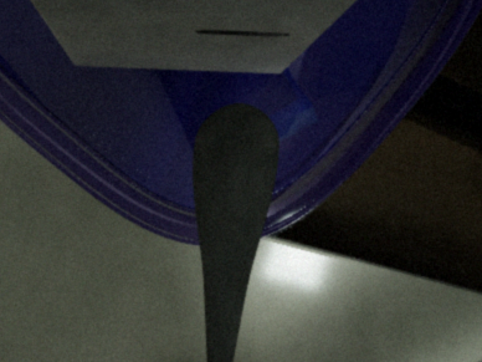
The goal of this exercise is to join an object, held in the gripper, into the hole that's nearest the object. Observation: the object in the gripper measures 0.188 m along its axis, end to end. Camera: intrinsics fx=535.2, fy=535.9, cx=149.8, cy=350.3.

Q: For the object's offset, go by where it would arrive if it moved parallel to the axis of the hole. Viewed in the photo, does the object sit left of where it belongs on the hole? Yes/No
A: No
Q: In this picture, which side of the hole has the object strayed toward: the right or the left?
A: It has strayed toward the right.
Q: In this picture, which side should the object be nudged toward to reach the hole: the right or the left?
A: It should be nudged toward the left.
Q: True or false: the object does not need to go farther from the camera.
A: False
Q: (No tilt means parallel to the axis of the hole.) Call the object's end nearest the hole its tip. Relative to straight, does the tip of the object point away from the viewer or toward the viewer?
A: toward
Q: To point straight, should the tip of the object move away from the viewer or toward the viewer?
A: away
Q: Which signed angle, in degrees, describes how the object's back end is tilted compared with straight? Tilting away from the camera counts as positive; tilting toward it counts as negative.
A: +4°
